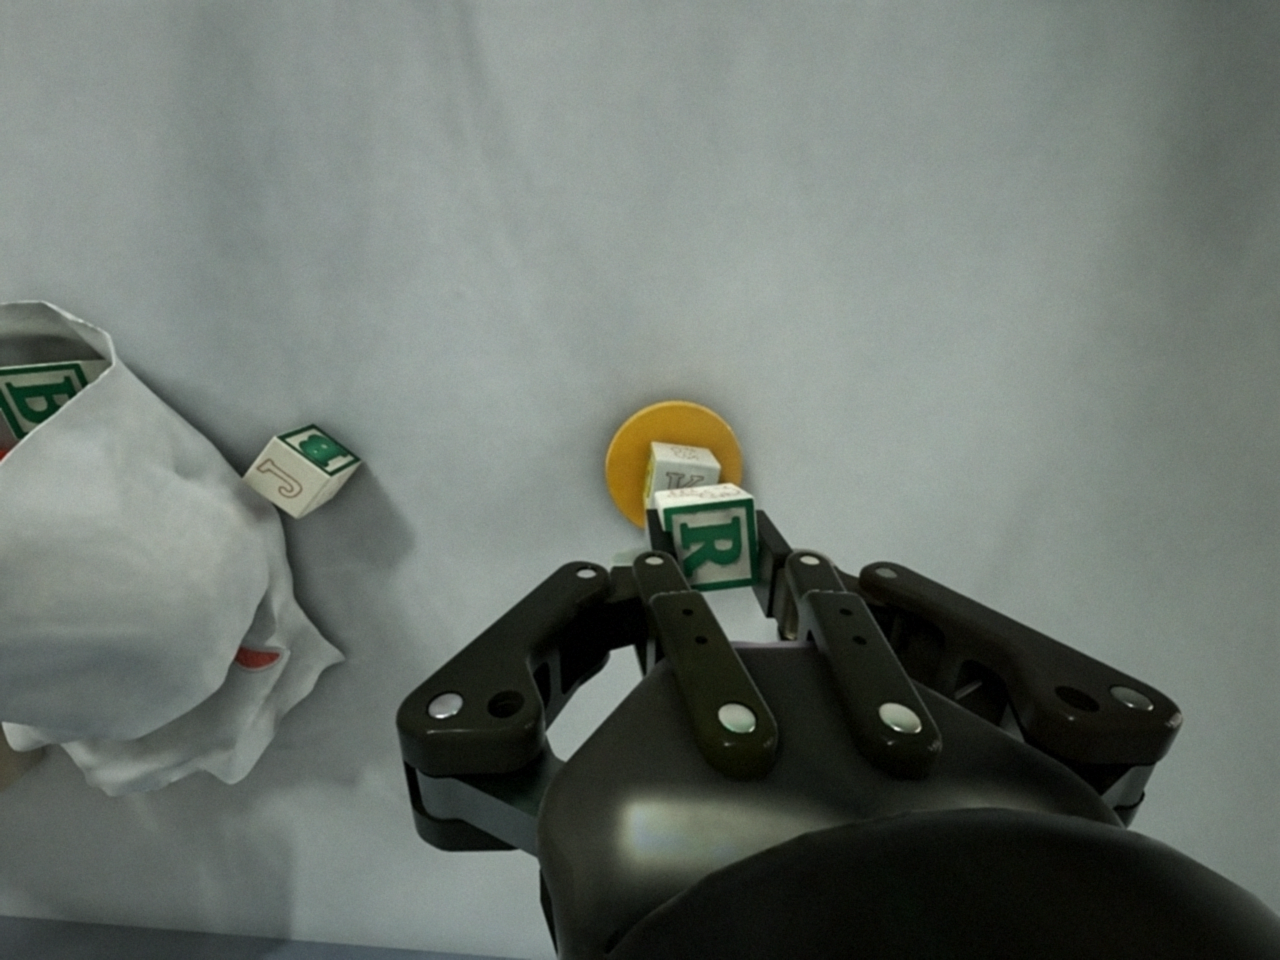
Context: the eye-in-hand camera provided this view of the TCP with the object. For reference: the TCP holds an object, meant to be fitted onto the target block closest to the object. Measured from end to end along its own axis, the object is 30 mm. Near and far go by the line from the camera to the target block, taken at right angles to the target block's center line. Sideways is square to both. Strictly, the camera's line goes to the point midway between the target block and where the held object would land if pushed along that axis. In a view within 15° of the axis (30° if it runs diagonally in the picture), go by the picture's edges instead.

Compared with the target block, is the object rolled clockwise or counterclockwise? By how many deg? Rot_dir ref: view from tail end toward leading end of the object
counterclockwise, 13.8 degrees
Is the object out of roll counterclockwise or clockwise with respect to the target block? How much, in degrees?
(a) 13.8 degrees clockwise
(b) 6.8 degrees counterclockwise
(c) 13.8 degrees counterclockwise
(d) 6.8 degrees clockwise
c
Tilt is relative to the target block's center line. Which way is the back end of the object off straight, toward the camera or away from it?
Toward the camera, by 10.9°.
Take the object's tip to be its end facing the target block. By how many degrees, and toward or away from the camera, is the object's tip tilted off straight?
10.9 degrees, away from the camera.
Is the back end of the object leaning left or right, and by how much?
Right, 4.0°
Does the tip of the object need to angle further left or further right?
Further right
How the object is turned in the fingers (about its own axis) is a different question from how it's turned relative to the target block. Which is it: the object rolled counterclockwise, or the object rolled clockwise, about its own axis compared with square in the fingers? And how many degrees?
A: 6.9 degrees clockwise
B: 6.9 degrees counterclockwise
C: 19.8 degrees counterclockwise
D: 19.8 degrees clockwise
B
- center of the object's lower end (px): (696, 525)
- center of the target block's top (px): (683, 493)
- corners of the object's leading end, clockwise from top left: (653, 491), (732, 482), (738, 558), (661, 567)
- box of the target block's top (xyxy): [645, 457, 722, 527]
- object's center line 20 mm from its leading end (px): (706, 538)
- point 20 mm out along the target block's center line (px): (689, 510)
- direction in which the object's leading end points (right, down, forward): [-0.04, -0.13, 0.99]
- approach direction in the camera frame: [-0.05, -0.33, 0.94]
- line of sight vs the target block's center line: 22.3 degrees
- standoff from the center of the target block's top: 35.5 mm
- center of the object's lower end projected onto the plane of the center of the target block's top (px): (684, 493)
